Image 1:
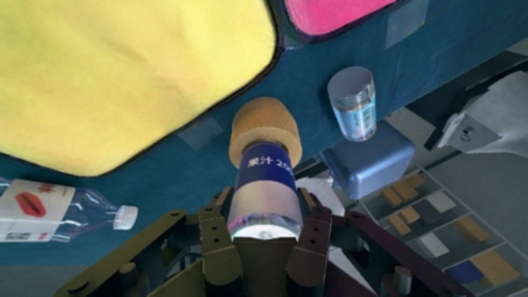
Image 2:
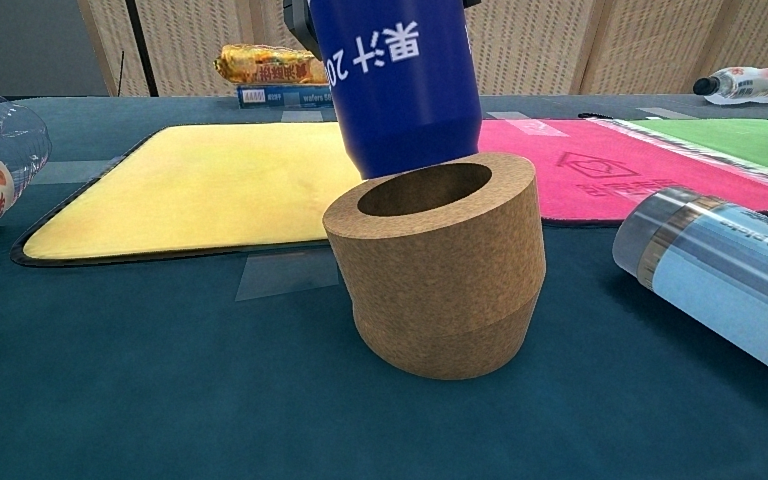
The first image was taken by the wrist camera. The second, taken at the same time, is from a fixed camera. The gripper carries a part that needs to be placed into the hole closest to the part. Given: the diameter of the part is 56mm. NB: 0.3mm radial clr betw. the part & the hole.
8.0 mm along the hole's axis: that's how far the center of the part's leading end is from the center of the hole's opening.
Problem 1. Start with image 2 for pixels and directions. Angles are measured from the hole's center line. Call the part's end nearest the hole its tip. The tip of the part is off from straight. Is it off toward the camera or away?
toward
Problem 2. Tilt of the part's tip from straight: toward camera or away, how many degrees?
Toward, 12.5°
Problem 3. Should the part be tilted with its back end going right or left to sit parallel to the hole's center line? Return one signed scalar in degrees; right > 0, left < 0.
-1.8
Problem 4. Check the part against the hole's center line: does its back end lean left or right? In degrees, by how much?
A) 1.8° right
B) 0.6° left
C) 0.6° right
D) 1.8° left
A
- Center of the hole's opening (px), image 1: (265, 155)
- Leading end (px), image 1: (265, 159)
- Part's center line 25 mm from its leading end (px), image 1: (265, 173)
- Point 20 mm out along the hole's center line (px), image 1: (265, 169)
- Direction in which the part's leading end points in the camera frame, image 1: [0.01, -0.53, 0.85]
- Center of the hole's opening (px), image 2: (422, 186)
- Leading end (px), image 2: (418, 166)
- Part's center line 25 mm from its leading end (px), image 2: (405, 104)
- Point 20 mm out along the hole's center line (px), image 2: (410, 139)
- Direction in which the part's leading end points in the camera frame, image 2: [0.23, 0.95, 0.20]
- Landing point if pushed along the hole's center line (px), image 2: (423, 184)
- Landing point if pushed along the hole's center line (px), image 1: (265, 154)
